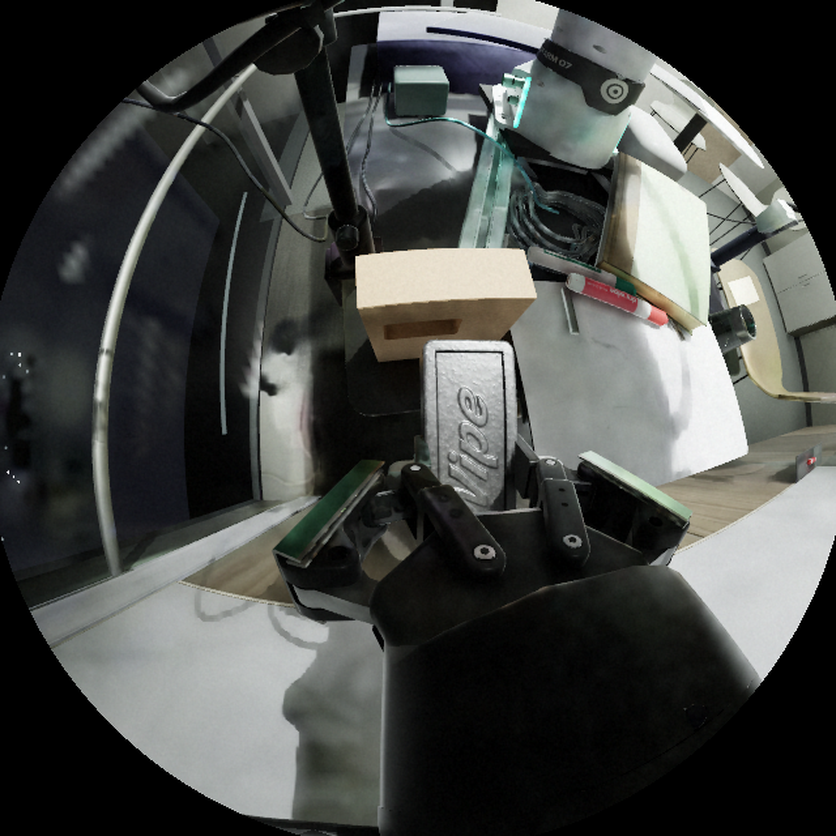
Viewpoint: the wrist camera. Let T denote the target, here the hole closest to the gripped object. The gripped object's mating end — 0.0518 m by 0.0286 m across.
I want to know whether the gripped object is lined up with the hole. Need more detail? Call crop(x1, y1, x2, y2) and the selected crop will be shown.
crop(270, 240, 650, 620)
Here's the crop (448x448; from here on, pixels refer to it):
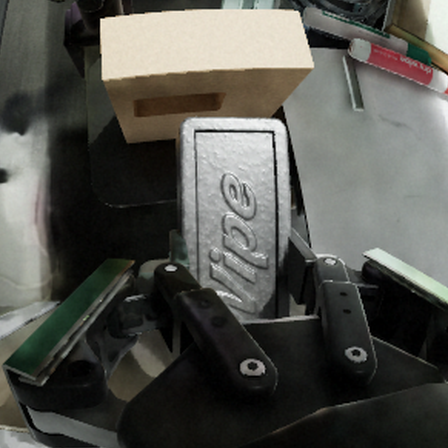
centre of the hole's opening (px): (178, 105)
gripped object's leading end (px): (228, 122)
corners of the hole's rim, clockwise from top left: (130, 100), (227, 92), (219, 110), (135, 117)
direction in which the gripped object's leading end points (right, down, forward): [-0.02, -1.00, 0.04]
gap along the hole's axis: 21.3 mm
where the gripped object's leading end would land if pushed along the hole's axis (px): (222, 83)
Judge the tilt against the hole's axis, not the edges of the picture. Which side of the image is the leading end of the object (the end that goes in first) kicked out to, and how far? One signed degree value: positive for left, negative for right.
-5.2°
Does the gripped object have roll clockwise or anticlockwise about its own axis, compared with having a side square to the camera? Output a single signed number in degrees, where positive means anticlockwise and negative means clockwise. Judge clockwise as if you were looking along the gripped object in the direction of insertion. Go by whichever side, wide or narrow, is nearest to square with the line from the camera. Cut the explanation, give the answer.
-10.2
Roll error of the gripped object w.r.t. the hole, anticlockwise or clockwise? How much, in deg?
anticlockwise, 1.0°
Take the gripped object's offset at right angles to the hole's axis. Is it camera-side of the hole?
Yes.
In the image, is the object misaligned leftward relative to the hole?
No
